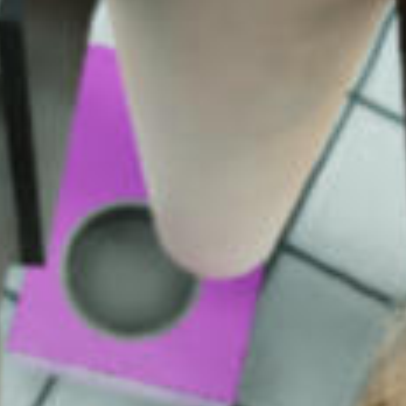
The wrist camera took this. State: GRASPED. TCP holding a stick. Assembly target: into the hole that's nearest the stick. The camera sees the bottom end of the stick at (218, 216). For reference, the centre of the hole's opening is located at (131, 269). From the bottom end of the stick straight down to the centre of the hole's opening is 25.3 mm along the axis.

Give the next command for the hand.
Swing the stick's back end 5° right and 4° up in the image, pivoting on its lower end. Shift the stick 18 mm left and 7 mm down in the image. Then push it straight in.

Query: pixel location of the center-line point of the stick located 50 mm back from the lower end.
(222, 174)

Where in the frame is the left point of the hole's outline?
(65, 269)

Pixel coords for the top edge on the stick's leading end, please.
(216, 154)

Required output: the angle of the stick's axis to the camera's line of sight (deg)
9°

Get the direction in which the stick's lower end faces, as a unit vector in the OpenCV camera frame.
[0.09, 0.15, 0.98]

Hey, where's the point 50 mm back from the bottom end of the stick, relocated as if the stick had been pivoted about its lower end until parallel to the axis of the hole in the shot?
(245, 152)

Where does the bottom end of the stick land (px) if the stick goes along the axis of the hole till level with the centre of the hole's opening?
(207, 240)
